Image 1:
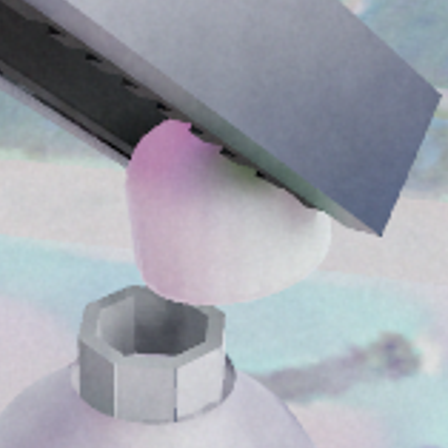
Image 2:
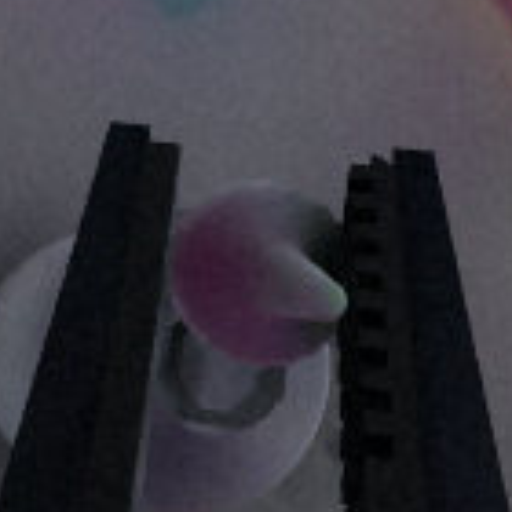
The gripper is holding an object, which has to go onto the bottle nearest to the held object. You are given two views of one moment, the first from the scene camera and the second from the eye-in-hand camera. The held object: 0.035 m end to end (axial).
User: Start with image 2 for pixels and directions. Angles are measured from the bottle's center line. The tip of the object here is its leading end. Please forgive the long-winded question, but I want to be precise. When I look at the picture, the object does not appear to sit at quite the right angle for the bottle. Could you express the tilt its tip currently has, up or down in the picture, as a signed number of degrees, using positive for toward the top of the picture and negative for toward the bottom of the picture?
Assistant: +8°
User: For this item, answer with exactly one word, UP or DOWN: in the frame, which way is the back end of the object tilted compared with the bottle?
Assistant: DOWN
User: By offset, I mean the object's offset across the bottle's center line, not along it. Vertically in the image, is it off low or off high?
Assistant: High
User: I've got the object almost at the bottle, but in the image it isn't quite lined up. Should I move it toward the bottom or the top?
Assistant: bottom
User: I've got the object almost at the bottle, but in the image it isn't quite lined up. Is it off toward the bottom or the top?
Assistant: top
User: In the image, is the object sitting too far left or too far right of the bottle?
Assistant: Right
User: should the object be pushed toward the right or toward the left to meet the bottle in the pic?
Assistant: toward the left
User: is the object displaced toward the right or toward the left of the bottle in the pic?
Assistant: toward the right
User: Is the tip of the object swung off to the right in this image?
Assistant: Yes.
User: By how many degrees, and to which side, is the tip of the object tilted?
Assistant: 5° to the right
